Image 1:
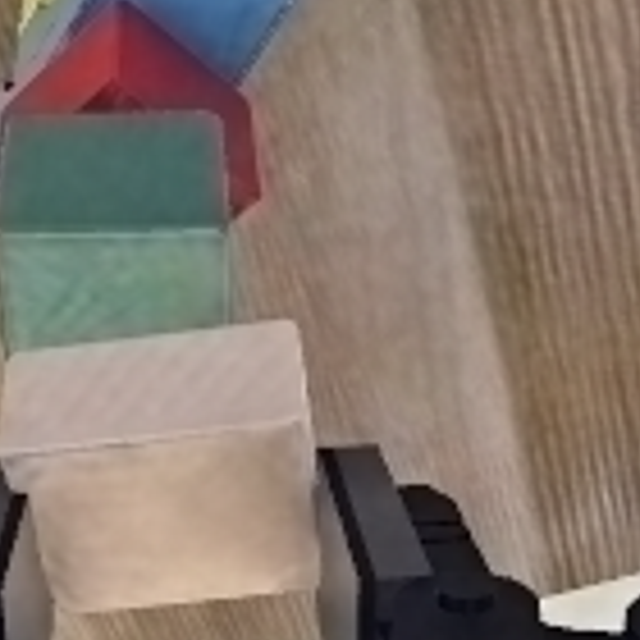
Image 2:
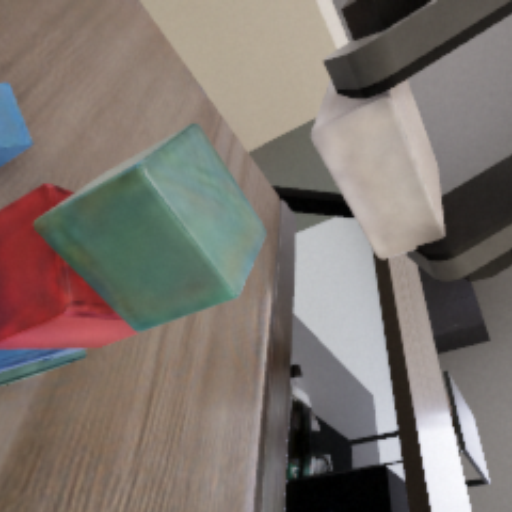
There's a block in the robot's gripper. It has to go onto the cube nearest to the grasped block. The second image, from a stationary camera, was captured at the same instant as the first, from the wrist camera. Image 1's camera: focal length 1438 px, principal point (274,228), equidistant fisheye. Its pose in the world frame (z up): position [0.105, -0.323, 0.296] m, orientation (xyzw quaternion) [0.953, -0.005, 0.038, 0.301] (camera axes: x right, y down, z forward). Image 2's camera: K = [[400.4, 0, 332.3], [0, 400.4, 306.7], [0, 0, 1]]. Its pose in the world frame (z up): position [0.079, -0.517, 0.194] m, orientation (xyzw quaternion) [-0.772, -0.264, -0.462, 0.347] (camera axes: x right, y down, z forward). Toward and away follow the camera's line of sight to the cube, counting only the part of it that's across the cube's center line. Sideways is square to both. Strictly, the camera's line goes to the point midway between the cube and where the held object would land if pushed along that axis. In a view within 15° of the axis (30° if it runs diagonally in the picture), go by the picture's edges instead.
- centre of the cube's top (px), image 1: (115,323)
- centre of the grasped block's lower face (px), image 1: (170,422)
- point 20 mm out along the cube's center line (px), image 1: (113,428)
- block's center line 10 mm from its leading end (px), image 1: (172,492)
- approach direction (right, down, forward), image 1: [-0.08, -0.57, 0.82]
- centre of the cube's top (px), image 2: (218,205)
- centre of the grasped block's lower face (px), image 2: (353,168)
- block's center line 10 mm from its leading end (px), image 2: (397,149)
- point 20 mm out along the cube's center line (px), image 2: (300,167)
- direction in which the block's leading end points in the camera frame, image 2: [-0.88, 0.24, 0.42]
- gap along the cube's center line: 0.028 m
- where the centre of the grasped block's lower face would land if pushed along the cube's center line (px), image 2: (246,216)
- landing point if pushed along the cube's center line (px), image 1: (166,271)

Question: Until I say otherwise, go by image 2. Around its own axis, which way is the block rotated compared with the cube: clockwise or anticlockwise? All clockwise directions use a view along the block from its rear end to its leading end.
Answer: anticlockwise

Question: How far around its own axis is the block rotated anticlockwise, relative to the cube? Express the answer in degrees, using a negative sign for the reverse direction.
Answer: 8

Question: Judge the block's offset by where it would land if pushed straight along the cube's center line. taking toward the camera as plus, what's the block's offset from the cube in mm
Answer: -10 mm

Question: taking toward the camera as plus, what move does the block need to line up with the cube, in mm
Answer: +10 mm

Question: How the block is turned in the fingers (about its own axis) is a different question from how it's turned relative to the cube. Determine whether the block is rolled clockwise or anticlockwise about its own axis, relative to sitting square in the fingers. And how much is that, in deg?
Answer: 8° anticlockwise

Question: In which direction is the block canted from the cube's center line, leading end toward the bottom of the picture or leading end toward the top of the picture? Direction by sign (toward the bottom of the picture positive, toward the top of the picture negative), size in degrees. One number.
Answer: -1

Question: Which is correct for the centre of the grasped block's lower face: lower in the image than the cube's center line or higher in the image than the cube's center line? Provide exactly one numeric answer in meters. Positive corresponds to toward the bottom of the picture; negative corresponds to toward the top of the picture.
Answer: 0.004

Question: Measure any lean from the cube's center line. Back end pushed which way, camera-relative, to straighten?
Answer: Away from the camera.

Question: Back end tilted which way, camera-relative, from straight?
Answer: Toward the camera.
